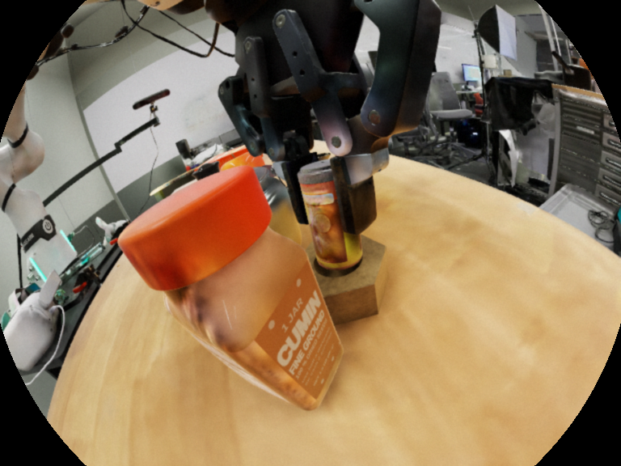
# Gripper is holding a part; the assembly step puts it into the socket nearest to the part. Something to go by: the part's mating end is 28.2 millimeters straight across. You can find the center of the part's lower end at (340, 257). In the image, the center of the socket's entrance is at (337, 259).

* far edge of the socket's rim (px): (333, 244)
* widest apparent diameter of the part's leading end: 45 px
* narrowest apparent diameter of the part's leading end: 25 px
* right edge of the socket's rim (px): (362, 252)
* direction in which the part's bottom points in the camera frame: [0.23, 0.87, 0.43]
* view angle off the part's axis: 57°
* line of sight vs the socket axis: 51°
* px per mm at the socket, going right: 1.7
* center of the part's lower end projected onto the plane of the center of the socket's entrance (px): (340, 258)

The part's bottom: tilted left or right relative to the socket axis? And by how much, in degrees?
left, 3°

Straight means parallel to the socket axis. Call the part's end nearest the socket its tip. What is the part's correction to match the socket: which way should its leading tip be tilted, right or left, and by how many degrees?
Right, 3 degrees

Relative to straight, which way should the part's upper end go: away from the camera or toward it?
Its upper end should go toward the camera.

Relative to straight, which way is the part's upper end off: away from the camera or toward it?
Its upper end is off away from the camera.

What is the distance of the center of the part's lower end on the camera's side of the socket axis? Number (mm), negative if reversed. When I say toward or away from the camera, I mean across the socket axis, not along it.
0.4
